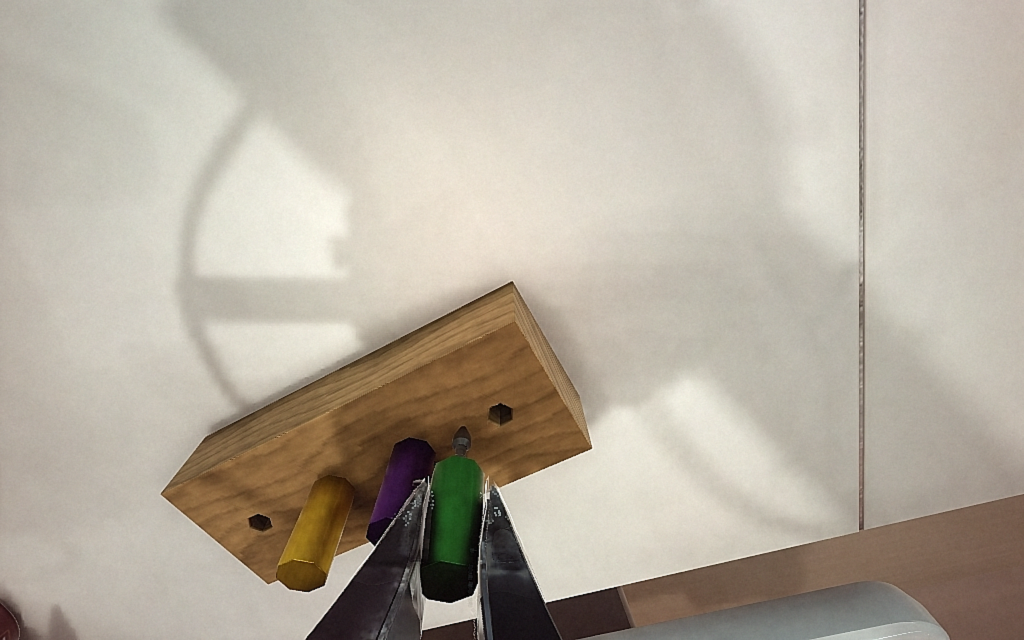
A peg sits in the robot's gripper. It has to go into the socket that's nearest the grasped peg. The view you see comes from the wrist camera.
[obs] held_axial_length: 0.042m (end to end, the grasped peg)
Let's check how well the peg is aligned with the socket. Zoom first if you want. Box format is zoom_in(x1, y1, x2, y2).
zoom_in(380, 360, 550, 530)
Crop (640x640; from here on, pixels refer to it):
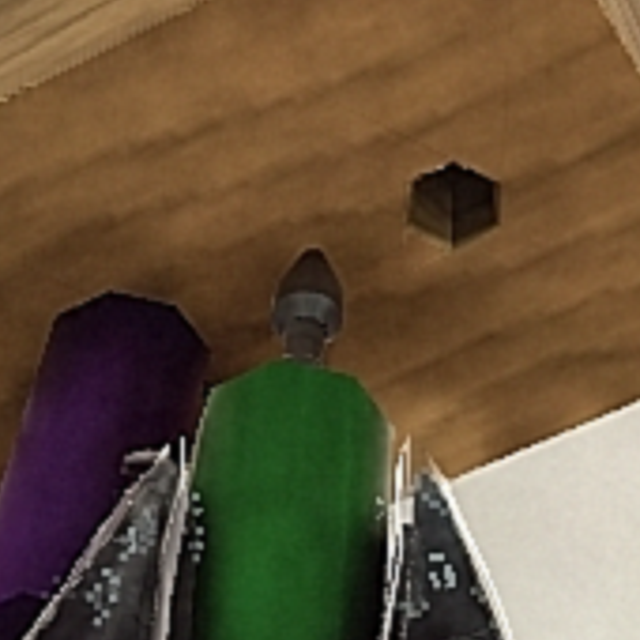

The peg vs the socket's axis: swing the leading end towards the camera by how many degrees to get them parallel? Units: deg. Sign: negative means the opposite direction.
0

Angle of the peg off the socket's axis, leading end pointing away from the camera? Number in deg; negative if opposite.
0

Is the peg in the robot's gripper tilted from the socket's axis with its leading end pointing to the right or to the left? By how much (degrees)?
right, 1 degree

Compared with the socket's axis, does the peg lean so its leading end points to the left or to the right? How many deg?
right, 1 degree

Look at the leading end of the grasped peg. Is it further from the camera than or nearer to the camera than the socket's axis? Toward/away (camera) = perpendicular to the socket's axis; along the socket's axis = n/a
further

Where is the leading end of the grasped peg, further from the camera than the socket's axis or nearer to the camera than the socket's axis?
further

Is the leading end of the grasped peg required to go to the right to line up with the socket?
yes

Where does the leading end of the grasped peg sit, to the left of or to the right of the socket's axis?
left

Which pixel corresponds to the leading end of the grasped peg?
(313, 257)

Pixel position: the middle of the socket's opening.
(453, 206)

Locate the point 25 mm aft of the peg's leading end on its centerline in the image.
(280, 553)

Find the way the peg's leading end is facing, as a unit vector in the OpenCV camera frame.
[-0.01, -0.45, 0.89]

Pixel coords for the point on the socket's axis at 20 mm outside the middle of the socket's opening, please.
(454, 420)

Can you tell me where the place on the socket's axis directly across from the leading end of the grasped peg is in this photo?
(453, 230)

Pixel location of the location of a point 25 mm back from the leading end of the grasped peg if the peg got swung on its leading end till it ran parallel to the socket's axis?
(285, 552)

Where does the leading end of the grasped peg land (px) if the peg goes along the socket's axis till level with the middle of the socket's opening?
(315, 233)
